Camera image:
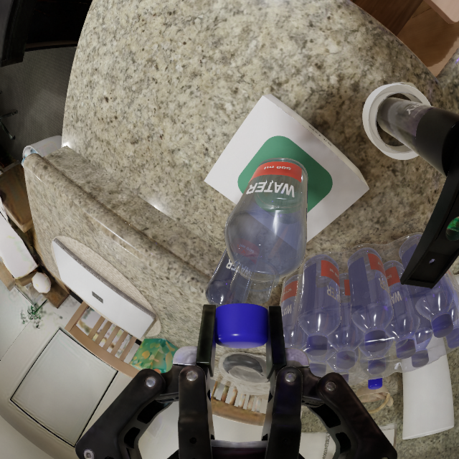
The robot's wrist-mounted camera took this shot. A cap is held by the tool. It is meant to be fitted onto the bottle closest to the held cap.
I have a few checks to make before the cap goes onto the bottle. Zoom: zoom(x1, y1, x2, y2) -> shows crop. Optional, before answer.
zoom(180, 220, 300, 340)
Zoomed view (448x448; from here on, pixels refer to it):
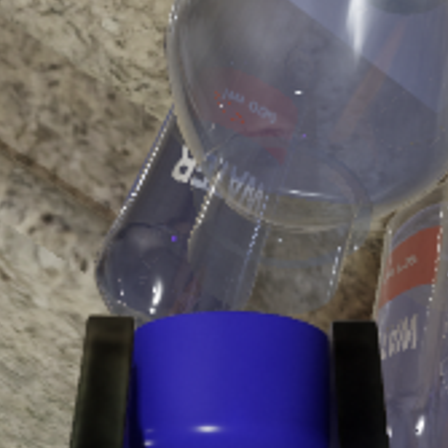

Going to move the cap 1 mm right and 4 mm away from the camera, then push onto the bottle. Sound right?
No. That move goes the wrong way. Swing the cap's rear end 16° left and 13° towards the camera, pivoting on its leading end. Move the cap 1 mm right and 4 mm towards the camera. Then slide it straight on.

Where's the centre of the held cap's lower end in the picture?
(229, 343)

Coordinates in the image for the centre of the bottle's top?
(259, 269)

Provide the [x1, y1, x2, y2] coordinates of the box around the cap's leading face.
[130, 309, 329, 370]

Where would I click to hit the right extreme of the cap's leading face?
(327, 346)

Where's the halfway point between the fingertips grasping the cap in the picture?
(229, 349)

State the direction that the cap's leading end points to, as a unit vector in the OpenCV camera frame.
[0.04, -0.78, 0.62]

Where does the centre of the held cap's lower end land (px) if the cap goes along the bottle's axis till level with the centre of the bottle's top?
(250, 281)
